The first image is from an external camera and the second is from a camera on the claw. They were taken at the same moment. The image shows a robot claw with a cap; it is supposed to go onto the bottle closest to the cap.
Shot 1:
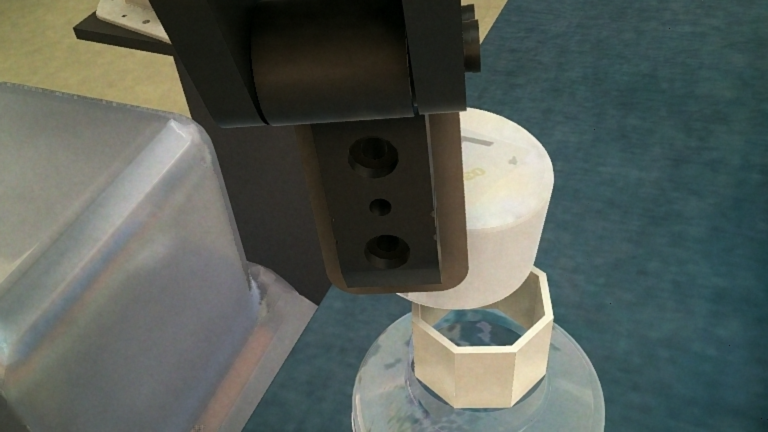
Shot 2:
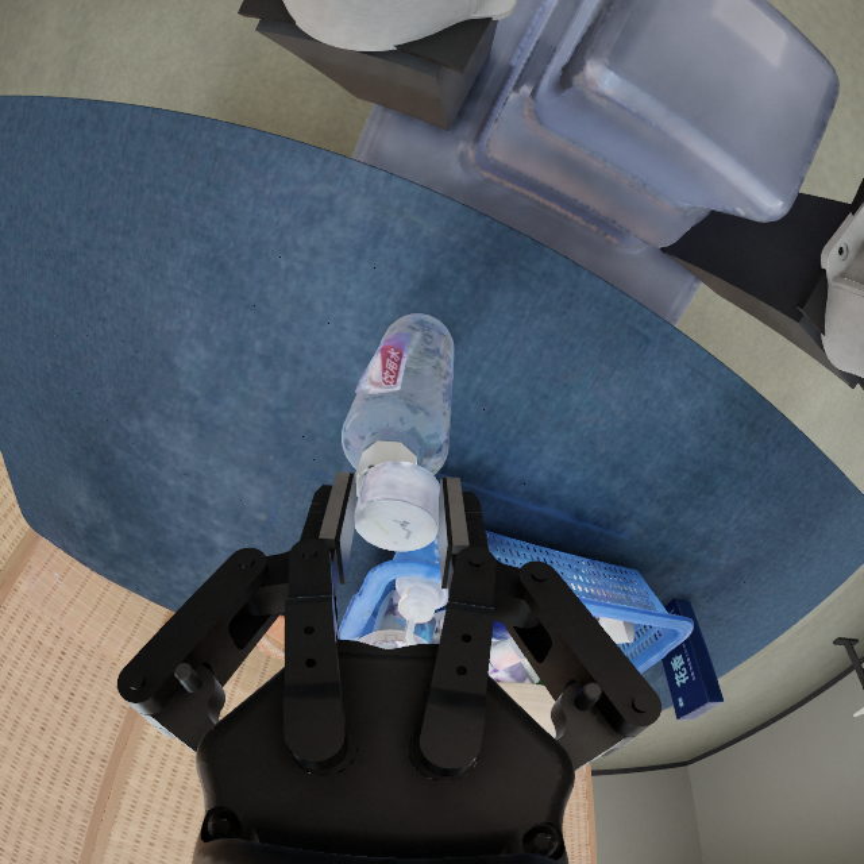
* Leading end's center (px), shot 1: [447, 246]
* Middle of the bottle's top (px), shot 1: [480, 296]
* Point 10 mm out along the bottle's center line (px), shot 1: [481, 259]
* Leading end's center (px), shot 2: [401, 488]
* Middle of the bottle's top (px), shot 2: [383, 488]
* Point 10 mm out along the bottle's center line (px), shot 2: [379, 504]
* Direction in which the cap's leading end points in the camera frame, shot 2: [0.07, -0.64, 0.77]
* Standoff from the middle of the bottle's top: 5.0 mm
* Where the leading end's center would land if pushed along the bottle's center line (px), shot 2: [403, 480]
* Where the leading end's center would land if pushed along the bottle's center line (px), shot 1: [447, 263]
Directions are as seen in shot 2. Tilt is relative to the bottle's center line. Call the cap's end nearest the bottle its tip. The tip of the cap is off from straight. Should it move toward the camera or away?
away
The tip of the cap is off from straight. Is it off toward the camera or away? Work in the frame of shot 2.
toward
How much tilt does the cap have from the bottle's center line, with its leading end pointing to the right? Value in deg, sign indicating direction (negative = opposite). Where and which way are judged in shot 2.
-1
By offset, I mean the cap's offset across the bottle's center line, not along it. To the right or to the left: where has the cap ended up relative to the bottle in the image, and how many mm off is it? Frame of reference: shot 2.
To the right, 7.6 mm
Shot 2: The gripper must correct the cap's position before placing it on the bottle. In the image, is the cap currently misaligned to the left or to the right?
To the right
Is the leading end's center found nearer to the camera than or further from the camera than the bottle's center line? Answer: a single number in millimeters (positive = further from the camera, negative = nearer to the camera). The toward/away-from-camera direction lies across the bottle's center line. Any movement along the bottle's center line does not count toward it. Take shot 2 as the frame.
-7.1
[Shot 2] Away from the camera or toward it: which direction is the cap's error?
Toward the camera.
